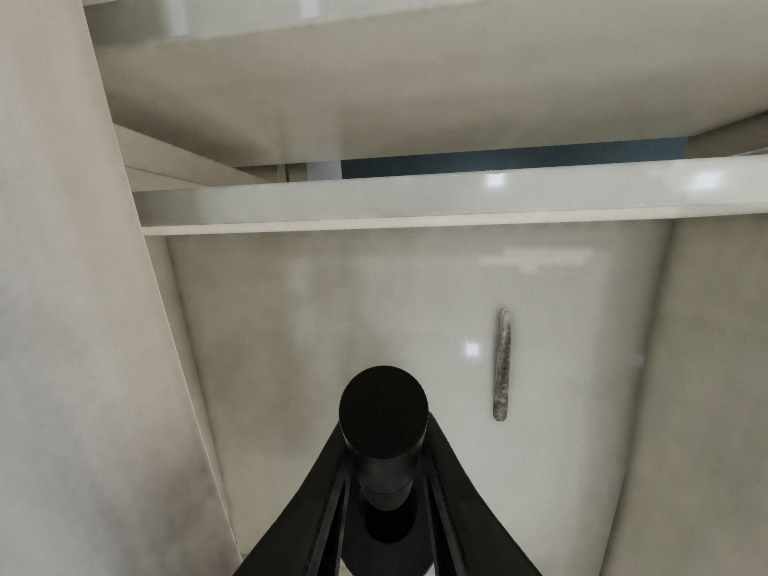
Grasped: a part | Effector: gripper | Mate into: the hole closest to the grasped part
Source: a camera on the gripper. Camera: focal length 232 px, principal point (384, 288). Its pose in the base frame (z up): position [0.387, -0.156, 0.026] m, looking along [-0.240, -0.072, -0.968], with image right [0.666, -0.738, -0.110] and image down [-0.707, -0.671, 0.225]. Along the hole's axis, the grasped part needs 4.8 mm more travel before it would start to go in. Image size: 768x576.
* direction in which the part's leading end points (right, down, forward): [0.02, 0.77, 0.63]
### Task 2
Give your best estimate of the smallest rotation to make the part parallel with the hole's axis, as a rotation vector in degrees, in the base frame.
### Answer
[-2, 1, 1]
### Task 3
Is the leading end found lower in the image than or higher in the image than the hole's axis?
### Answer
higher
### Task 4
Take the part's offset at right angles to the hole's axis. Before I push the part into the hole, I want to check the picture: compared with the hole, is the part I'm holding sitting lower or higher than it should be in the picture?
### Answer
higher
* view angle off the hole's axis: 11°
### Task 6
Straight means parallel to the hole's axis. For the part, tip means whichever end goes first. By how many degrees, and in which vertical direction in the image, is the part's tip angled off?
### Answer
2° up
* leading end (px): (386, 475)
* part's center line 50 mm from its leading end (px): (384, 436)
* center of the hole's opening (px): (388, 500)
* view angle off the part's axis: 12°
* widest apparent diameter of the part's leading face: 65 px
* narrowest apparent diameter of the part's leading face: 52 px
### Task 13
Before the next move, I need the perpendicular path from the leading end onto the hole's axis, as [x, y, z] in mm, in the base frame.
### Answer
[-1.4, -3.1, 7.0]
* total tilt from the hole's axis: 2°
